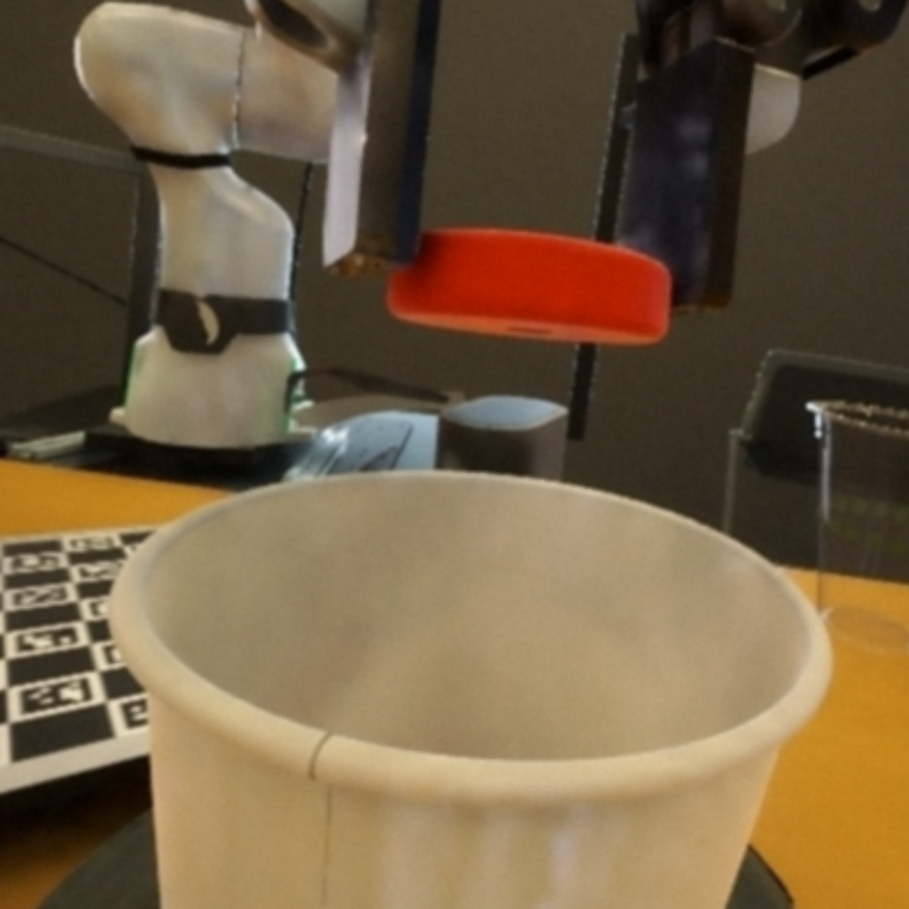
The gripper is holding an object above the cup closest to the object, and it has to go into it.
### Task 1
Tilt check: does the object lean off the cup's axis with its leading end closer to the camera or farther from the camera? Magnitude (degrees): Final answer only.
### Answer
Closer, 7°
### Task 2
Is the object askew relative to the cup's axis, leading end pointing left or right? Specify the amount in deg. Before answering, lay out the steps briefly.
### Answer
Leading end at (529,330)
10 mm back along its center line: (535,257)
If it were straight, that would be at (539,256)
The difference has a component of 3.7 px left
At about 7.47 px/mm, that's 3.7 / 7.47 = 0.5 mm
Its rear end leans asin(0.5 / 10) = 3° that way, so its leading end points right
=> Right, 3°
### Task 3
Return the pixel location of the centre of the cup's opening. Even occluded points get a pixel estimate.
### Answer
(501,562)
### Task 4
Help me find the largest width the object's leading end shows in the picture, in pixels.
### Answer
279 px
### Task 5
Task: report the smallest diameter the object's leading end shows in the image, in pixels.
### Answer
18 px
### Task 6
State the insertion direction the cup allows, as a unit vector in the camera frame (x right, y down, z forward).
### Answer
[-0.15, 0.98, 0.11]
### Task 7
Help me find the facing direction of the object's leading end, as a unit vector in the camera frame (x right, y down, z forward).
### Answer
[-0.09, 1.00, -0.01]
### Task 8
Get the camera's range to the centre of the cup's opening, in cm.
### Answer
10.4 cm
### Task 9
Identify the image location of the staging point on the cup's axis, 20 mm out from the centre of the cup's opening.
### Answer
(520,423)
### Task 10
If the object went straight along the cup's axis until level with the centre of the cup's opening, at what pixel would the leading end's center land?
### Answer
(497,561)
